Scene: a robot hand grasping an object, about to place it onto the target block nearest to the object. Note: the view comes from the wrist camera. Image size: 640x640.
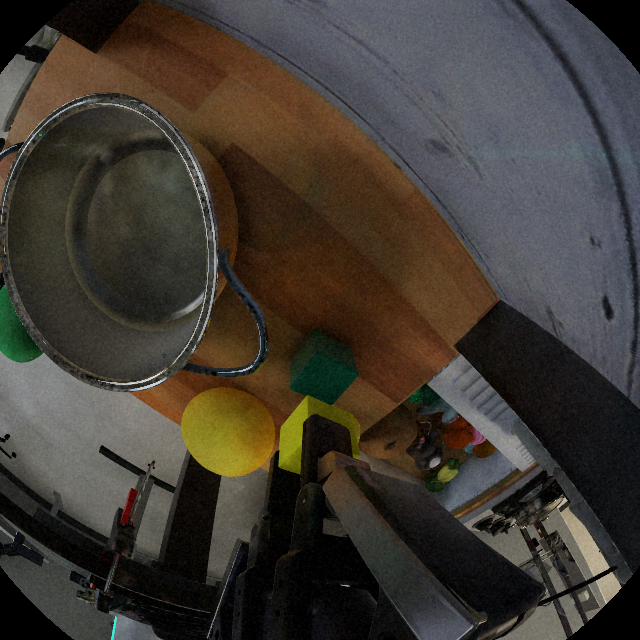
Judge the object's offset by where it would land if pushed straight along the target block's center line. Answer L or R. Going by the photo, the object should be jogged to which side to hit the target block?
R
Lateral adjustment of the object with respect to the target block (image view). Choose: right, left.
Right
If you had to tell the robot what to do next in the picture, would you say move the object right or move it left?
I'd say move it right.
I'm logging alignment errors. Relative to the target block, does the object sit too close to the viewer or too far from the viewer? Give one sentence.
It sits too far from the viewer.
